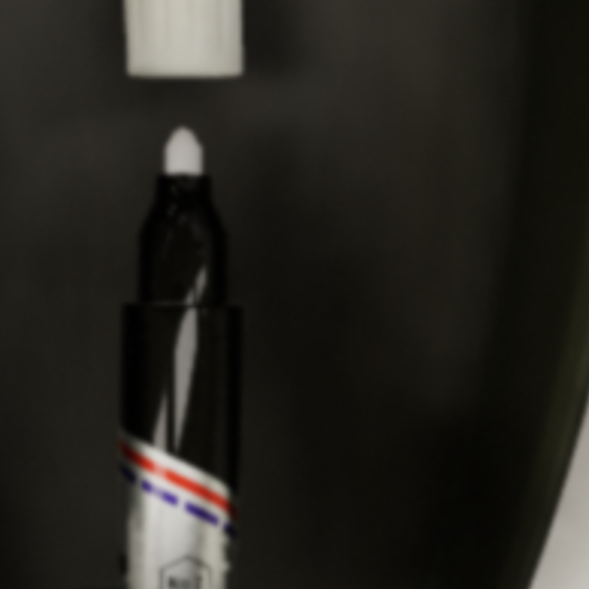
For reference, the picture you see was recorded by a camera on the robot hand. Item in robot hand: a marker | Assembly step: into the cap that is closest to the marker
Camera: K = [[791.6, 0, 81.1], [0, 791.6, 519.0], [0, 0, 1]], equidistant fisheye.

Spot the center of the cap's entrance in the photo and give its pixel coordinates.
[185, 74]
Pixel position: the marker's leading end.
[183, 127]
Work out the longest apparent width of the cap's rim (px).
97 px
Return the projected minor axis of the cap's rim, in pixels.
6 px
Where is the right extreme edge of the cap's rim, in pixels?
[234, 74]
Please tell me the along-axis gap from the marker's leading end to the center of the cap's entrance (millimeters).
6 mm
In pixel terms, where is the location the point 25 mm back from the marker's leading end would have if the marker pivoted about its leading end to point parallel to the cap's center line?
[186, 321]
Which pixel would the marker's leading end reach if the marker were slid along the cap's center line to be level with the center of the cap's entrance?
[181, 76]
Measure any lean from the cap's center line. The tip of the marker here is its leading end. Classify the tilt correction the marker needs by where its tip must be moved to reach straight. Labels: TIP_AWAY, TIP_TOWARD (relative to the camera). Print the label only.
TIP_TOWARD
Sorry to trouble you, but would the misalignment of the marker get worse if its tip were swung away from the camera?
Yes
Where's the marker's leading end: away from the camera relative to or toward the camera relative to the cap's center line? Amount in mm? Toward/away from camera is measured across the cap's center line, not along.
Unclear from this view: somewhere between 21 mm toward and 3 mm away. A closer look or another angle would help.
